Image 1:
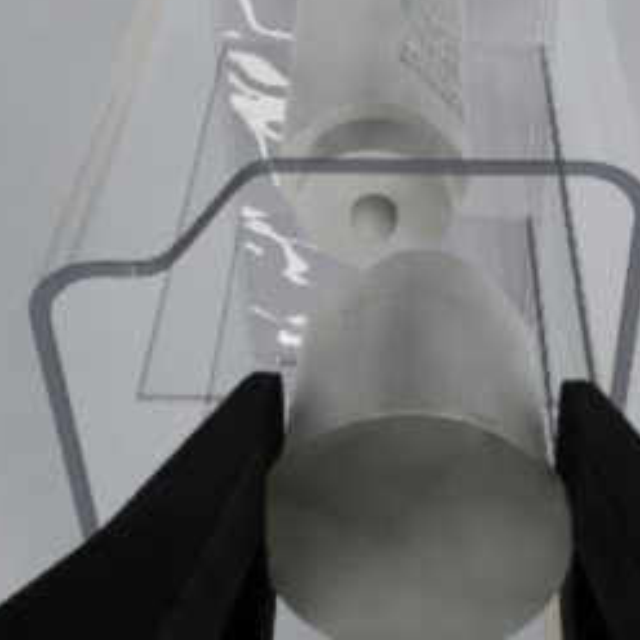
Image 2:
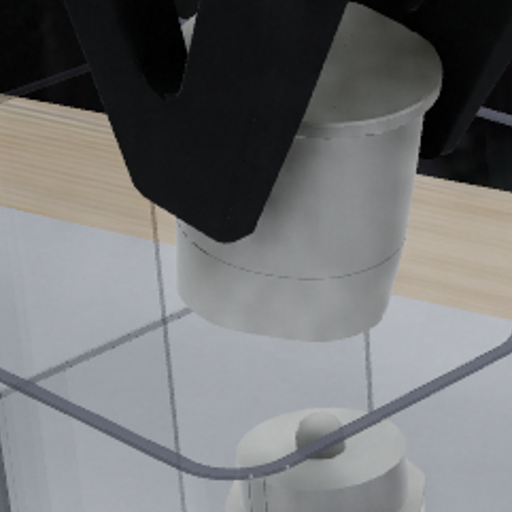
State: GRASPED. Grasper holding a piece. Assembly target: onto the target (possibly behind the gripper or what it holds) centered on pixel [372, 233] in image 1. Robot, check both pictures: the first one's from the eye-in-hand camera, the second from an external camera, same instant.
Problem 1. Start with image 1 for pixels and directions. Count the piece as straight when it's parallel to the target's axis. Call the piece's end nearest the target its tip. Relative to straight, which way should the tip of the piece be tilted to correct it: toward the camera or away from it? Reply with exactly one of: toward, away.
toward
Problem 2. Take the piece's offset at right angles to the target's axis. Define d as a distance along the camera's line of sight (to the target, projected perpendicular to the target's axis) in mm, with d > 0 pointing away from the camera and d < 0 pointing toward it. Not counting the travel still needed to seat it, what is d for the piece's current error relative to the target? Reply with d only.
-2.5
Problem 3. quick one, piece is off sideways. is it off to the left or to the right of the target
to the right
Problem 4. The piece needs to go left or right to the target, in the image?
Left
